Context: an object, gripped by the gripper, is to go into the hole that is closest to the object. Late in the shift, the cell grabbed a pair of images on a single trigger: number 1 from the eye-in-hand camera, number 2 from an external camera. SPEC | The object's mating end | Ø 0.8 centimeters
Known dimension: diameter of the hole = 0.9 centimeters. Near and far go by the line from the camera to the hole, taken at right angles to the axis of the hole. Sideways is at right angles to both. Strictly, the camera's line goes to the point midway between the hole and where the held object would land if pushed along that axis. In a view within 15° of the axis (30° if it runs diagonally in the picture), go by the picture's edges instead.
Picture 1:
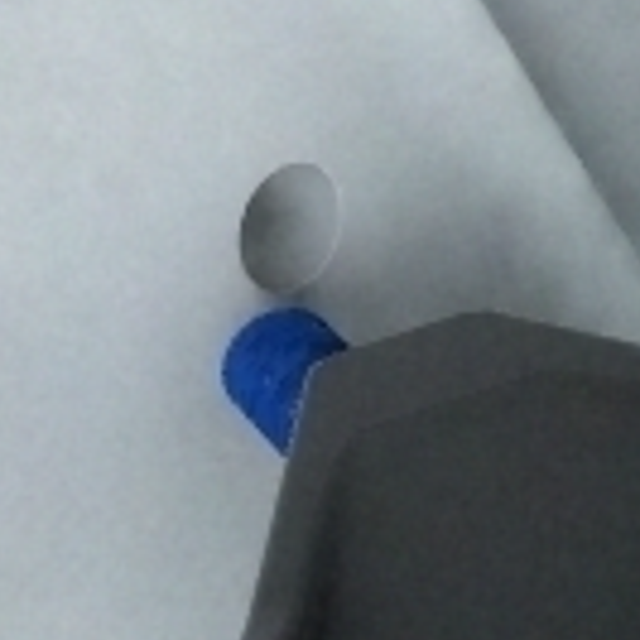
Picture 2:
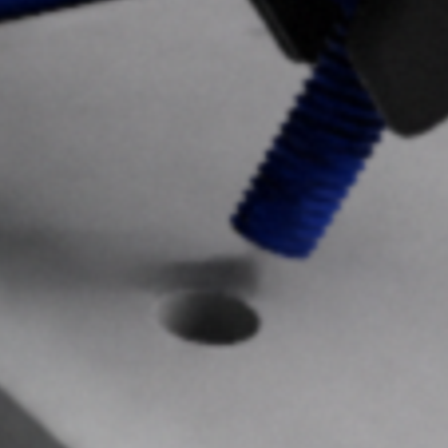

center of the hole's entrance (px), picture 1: x=292, y=228
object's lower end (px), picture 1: x=276, y=358
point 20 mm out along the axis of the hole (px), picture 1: x=499, y=303
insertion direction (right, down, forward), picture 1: [-0.68, -0.21, 0.70]
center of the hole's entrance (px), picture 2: x=206, y=315
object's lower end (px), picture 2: x=268, y=238
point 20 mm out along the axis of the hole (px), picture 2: x=259, y=101
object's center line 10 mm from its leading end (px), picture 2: x=327, y=136
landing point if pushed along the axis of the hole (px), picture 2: x=257, y=280
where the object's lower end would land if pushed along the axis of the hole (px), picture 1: x=233, y=340
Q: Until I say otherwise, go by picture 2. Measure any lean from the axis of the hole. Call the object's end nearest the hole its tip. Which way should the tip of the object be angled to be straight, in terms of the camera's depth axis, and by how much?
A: Away from the camera, 10°
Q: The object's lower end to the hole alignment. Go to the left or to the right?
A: left
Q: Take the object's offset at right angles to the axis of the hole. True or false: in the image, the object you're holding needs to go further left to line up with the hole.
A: True
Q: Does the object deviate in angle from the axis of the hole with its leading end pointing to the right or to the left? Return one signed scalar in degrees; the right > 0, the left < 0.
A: -14
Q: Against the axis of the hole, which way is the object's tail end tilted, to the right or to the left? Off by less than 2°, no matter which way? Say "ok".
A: right
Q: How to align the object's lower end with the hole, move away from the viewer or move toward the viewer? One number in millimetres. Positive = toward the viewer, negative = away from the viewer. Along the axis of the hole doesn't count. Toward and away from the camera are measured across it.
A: 7.9
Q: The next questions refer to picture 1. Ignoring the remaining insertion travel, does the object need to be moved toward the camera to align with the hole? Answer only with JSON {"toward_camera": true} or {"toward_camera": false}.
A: {"toward_camera": false}
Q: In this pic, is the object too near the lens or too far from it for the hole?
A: Too near
